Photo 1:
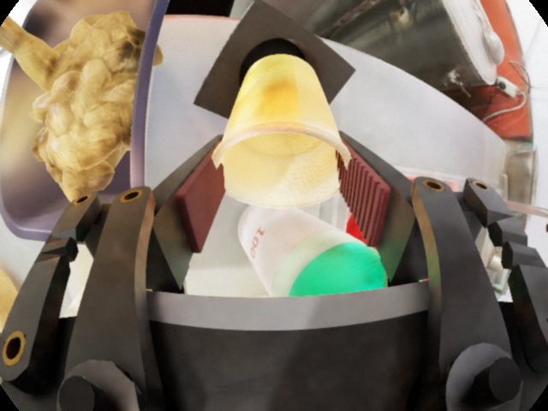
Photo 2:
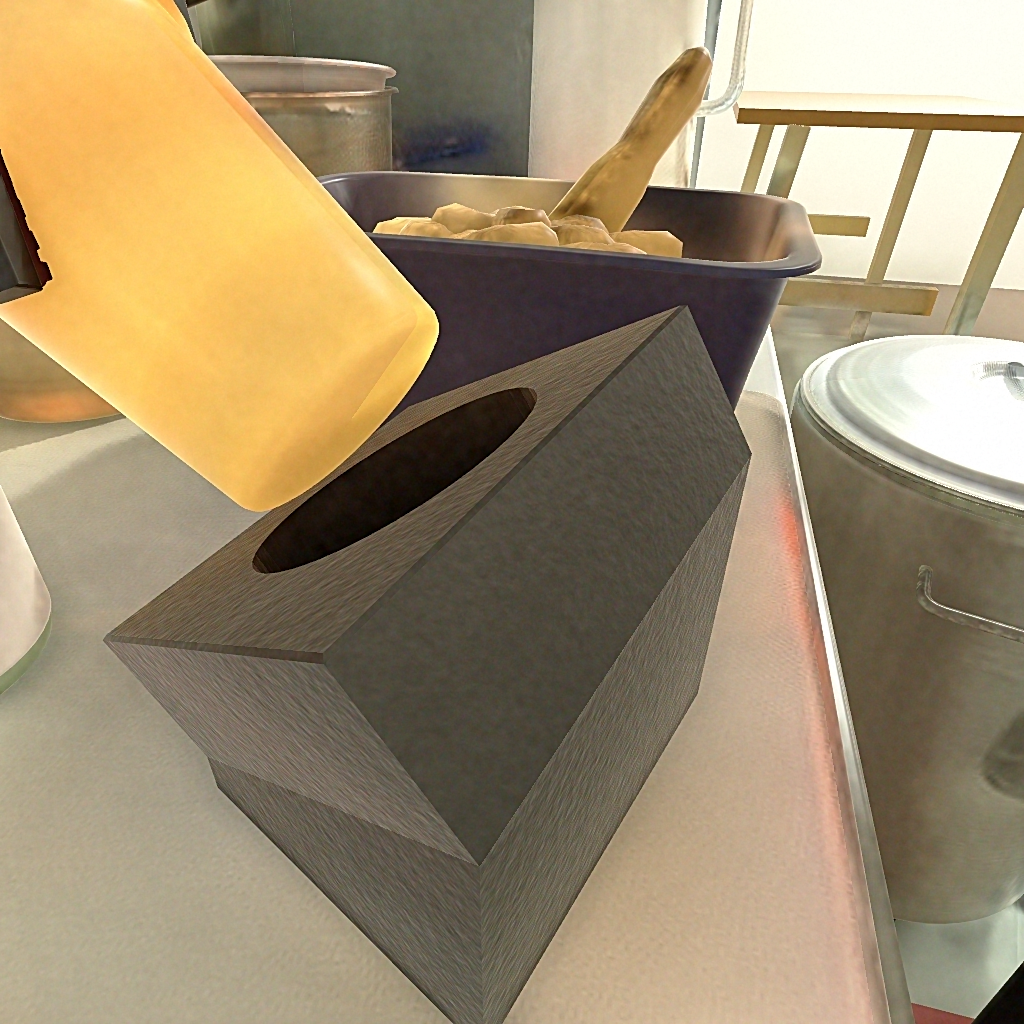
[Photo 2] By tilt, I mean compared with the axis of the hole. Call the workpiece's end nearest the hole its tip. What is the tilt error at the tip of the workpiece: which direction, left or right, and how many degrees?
Right, 13.8°
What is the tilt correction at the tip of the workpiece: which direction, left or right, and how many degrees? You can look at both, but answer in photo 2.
Left, 13.8°
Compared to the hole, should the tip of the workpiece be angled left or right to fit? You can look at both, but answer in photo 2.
Left.
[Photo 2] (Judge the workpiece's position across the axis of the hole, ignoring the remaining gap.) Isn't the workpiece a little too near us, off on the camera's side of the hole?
No
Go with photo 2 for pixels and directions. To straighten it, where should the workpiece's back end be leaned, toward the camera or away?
It should be leaned toward the camera.
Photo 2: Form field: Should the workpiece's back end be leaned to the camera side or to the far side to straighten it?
The back end should be leaned 20.4° to the camera side.
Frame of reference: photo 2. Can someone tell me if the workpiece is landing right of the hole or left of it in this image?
It's landing left of it.
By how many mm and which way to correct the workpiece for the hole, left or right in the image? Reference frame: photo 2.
1 mm right
